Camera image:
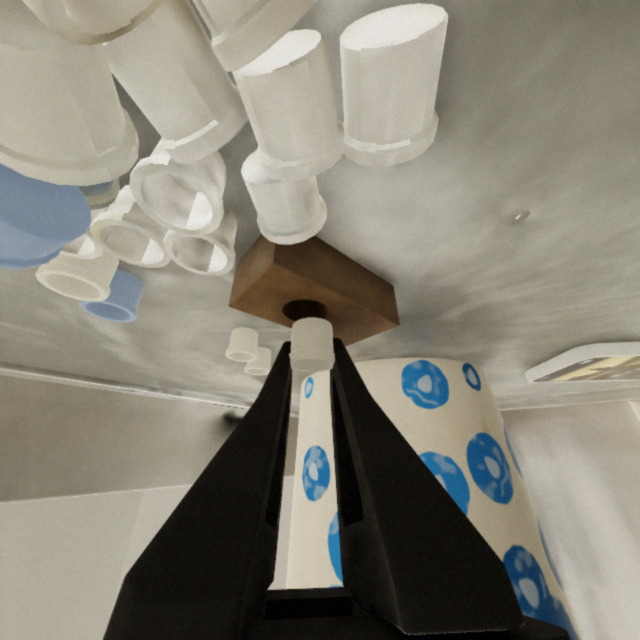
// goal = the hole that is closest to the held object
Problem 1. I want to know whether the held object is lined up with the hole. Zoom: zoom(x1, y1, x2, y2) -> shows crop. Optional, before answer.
zoom(260, 280, 380, 400)
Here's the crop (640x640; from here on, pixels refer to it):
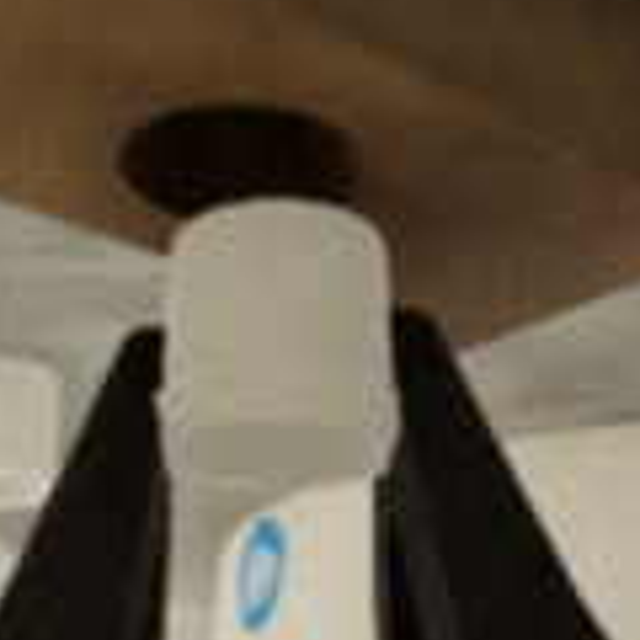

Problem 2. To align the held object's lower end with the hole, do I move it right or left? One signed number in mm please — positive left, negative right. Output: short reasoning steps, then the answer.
Leading end at [279, 246], hole at [242, 169]
Gap along the axis ≈ 1.8 mm
Pushed straight in, it lands at [279, 226]
Its miss has a component of 38.4 px right
Scale that way ≈ 13.09 px/mm
Offset = 38.4 / 13.09 = 2.9 mm
Answer: 2.9

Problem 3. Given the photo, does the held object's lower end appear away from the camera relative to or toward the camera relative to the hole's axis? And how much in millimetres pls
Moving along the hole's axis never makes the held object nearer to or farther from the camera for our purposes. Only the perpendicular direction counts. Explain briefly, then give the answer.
Leading end at [279, 246], hole at [242, 169]
Gap along the axis ≈ 1.8 mm
Pushed straight in, it lands at [279, 226]
Its miss has a component of 55.6 px away from the camera
Scale that way ≈ 6.22 px/mm
Offset = 55.6 / 6.22 = 8.9 mm
Answer: away, 8.9 mm

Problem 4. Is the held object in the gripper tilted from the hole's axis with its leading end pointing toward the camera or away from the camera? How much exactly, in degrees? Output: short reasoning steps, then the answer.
If it were straight, the held object would be seen about 64° from end-on
It's seen about 64° from end-on
Its rear end leans 64 - 64 = 0°
Answer: 0 deg

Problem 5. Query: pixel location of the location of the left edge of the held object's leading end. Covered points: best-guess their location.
[171, 245]

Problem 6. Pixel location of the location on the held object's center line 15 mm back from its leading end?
[277, 429]

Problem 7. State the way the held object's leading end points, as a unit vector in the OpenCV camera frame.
[-0.01, -0.88, 0.47]

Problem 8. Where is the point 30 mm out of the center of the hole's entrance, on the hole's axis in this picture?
[228, 583]

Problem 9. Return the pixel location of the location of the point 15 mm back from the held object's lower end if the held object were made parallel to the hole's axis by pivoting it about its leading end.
[276, 429]

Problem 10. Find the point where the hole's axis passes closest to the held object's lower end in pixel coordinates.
[241, 191]
